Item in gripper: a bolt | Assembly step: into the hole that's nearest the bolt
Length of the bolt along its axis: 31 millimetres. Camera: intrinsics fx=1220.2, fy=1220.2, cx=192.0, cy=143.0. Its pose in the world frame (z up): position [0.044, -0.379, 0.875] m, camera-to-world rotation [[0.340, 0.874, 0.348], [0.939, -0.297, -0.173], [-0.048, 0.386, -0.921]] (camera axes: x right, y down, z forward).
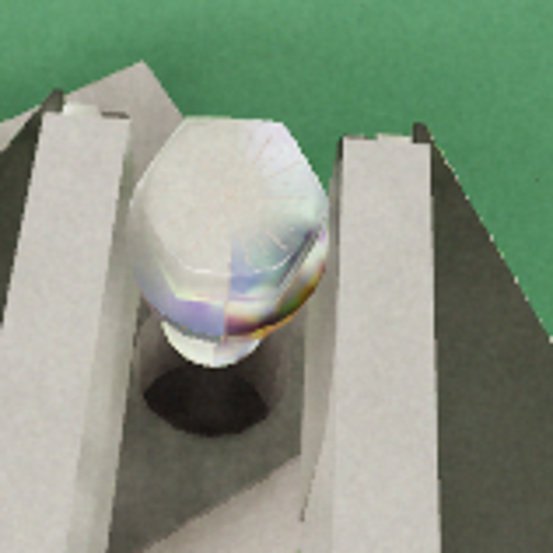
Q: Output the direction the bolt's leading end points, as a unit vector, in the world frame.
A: [0.66, -0.30, -0.69]
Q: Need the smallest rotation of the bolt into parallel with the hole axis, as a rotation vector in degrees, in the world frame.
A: [-5, -9, 0]
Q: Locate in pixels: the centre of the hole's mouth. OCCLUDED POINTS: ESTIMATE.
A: (212, 360)
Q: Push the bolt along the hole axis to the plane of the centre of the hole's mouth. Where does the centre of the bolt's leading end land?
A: (208, 362)
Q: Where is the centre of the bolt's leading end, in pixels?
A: (214, 316)
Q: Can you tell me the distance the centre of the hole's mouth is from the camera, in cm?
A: 12.2 cm
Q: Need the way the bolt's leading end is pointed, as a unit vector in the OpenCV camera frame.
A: [-0.02, 0.40, 0.92]
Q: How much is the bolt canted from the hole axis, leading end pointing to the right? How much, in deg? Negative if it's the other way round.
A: 0.0
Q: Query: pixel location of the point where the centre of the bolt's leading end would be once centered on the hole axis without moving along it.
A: (218, 314)
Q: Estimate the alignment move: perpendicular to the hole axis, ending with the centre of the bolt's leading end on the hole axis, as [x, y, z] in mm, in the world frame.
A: [0.0, 0.4, -0.2]
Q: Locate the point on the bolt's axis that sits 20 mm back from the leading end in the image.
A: (224, 245)
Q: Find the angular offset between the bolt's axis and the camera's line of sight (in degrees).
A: 15.5
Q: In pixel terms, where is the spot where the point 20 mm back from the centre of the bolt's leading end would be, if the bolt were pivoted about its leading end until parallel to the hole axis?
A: (230, 203)
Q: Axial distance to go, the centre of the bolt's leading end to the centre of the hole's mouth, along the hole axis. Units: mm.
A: 11 mm
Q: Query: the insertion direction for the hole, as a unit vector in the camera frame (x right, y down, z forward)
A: [-0.05, 0.55, 0.83]
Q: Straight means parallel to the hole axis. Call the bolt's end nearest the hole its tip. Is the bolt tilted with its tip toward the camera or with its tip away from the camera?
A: It's tilted 10.3° with its tip away from the camera.
